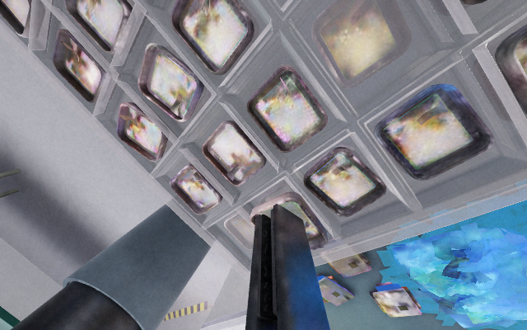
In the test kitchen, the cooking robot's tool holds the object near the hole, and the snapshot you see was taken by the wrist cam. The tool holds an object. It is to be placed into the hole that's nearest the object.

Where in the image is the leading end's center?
[289, 220]
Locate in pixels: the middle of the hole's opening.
[285, 223]
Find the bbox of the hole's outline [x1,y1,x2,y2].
[239, 178, 336, 258]
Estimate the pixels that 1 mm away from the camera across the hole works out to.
0.9
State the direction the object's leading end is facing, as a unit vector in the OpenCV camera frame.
[0.19, -0.48, 0.86]
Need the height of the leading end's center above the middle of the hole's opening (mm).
14 mm
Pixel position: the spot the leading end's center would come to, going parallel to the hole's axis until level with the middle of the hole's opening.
[291, 208]
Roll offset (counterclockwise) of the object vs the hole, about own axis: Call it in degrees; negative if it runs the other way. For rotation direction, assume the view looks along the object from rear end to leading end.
-7
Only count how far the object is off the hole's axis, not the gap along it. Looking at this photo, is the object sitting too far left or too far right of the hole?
It's sitting too far right.
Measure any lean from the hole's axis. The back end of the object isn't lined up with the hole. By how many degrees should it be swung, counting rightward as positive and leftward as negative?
-5°
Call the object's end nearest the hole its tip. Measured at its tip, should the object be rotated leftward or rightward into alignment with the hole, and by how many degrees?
Rightward, 5°
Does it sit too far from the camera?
No.
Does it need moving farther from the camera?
Yes.
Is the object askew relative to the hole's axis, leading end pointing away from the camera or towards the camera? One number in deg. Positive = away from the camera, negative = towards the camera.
-5
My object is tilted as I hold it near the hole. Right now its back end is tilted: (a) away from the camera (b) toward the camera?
a
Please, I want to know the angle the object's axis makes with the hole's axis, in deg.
7 deg
